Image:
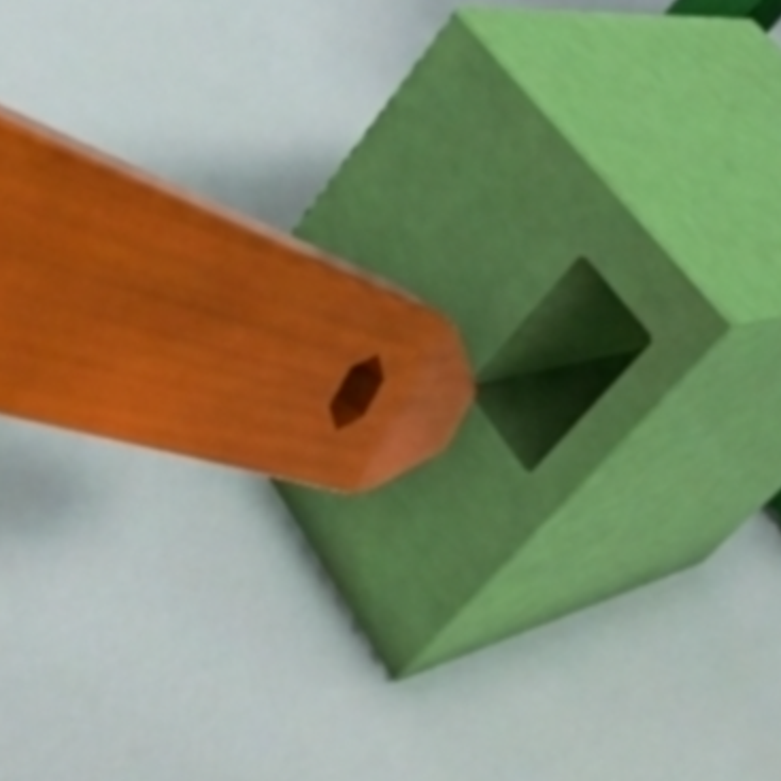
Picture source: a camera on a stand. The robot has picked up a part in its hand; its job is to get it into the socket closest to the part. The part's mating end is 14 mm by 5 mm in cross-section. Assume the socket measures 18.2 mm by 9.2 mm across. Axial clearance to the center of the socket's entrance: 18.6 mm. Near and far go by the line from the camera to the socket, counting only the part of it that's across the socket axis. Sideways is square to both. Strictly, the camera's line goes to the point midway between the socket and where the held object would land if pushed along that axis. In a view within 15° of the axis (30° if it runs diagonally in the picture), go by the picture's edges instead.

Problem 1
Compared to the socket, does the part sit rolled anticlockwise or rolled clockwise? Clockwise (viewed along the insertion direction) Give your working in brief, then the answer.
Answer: Across its leading end, its midline runs from [436, 448] to [473, 381]
Matched to the socket, that would run from [427, 438] to [483, 391]
So it's rolled about 21° anticlockwise
Answer: anticlockwise
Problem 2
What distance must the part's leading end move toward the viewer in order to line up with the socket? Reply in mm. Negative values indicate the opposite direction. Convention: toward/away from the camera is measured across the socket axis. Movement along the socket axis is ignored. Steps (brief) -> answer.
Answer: Leading end at [455, 415], socket at [555, 364]
Gap along the axis ≈ 18.6 mm
Pushed straight in, it lands at [591, 384]
Its miss has a component of 29.3 px toward the viewer
Scale that way ≈ 9.76 px/mm
Offset = 29.3 / 9.76 = 3.0 mm
Answer: -3.0
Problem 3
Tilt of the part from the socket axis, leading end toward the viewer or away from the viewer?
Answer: away
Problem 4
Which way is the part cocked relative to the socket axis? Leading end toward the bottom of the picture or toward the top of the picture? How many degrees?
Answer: down, 13°
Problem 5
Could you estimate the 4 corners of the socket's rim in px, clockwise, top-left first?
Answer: [582, 252], [655, 339], [528, 475], [465, 388]
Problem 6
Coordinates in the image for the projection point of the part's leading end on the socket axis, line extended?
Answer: [418, 393]
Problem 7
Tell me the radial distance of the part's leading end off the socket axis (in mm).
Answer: 3.7 mm
